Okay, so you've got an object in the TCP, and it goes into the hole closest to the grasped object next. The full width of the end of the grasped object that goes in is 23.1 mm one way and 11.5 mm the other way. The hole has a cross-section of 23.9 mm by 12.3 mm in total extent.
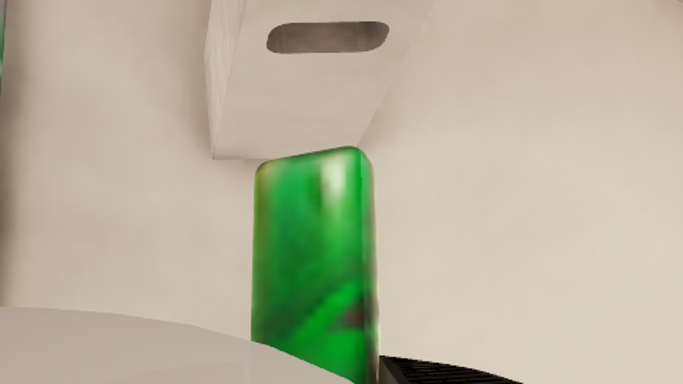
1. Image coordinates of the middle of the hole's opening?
(327, 38)
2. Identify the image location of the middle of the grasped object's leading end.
(314, 159)
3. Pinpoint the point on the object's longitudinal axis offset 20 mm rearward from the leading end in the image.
(313, 254)
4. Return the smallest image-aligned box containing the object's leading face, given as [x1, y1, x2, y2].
[260, 140, 369, 177]
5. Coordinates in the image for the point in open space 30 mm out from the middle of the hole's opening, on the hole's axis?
(344, 181)
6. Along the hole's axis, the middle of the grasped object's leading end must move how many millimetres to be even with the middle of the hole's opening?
23.6 mm
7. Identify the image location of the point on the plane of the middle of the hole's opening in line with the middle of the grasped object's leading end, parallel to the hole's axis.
(301, 48)
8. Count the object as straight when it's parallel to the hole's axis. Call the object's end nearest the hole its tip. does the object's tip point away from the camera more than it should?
yes
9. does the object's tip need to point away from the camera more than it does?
no
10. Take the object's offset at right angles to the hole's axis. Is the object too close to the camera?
No.
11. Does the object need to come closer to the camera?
Yes.
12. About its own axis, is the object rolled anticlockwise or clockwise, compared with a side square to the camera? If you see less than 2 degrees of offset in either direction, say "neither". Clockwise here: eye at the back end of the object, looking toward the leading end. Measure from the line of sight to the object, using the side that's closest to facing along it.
anticlockwise
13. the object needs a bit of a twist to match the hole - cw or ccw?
cw
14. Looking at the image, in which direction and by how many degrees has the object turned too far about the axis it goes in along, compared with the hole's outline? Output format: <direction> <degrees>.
counterclockwise 31
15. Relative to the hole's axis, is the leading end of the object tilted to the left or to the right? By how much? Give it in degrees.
right, 6 degrees
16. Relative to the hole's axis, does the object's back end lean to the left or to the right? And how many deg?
left, 6 degrees
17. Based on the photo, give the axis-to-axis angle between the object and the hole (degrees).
10 degrees
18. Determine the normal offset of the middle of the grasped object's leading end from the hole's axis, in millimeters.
6.1 mm
